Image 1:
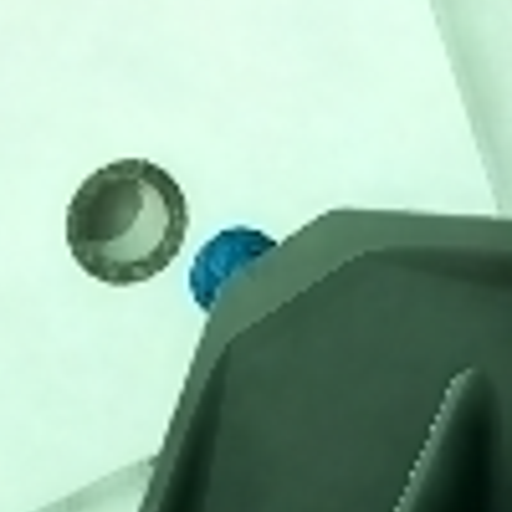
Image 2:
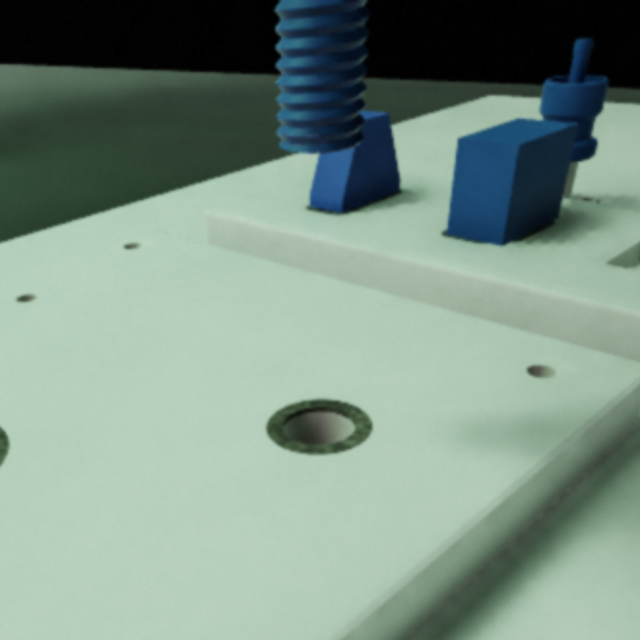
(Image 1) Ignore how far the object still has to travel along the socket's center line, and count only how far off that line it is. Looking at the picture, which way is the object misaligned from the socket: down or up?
Up
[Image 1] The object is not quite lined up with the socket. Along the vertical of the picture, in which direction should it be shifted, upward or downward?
Downward
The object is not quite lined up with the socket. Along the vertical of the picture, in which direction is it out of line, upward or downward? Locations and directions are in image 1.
Upward
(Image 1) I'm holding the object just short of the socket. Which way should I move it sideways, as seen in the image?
Left.
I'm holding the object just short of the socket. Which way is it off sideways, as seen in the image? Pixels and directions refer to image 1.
Right.
